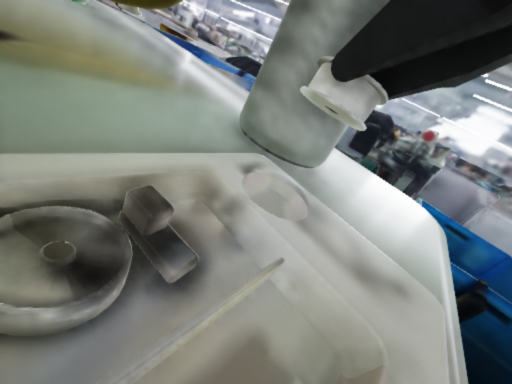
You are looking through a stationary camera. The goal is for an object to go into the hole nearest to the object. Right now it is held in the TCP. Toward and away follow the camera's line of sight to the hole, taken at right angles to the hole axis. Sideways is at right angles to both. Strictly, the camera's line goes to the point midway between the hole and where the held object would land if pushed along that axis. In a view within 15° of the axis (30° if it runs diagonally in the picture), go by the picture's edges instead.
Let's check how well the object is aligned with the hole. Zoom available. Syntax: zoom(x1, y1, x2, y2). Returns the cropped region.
zoom(170, 40, 410, 280)
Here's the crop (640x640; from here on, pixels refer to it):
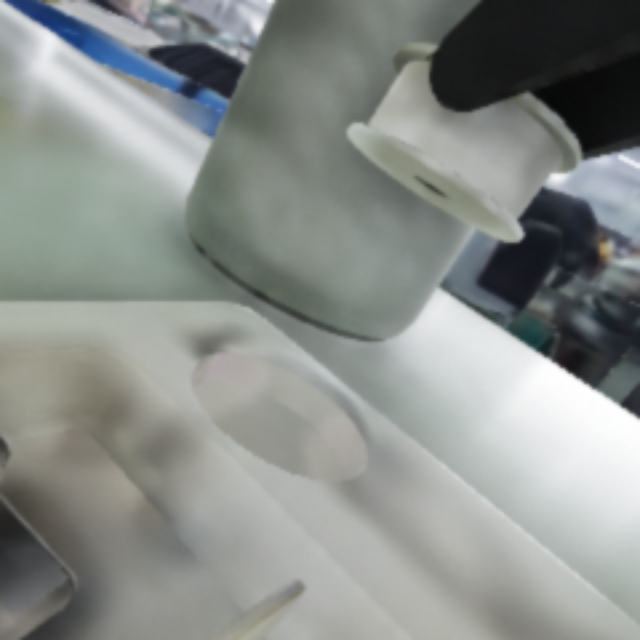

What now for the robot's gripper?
Tilt the object's rear end 3° left and 9° closer to the camera, pivoting on its leading end. Shift the object 0.0014 m left and 0.0098 m closer to the camera. Then push it straight in.
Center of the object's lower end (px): (430, 188)
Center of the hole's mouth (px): (281, 411)
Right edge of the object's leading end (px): (516, 244)
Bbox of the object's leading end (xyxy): [346, 131, 518, 244]
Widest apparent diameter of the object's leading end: 204 px
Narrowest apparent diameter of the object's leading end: 28 px
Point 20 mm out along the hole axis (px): (356, 287)
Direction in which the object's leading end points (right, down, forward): [-0.52, 0.79, 0.33]
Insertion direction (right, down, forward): [-0.42, 0.77, 0.48]
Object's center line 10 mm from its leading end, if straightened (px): (479, 109)
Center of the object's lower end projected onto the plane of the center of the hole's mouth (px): (304, 391)
